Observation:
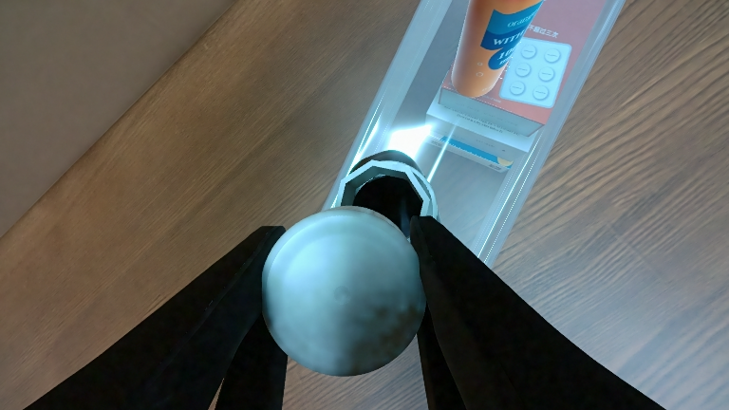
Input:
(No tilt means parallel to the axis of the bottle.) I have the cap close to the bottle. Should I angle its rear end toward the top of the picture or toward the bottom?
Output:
Top
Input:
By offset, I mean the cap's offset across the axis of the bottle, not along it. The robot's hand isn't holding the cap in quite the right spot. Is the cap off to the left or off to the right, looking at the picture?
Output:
It's off to the left.
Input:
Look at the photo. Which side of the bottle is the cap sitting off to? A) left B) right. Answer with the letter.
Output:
A
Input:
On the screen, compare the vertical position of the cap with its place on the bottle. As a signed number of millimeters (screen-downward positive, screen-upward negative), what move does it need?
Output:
-15 mm
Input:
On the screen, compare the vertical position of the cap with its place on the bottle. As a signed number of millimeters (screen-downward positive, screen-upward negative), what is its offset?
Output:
+15 mm
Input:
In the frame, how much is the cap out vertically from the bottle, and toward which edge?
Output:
15 mm, toward the bottom edge
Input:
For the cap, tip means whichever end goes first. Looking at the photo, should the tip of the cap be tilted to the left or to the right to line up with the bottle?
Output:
To the right.
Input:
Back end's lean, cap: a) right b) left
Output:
a
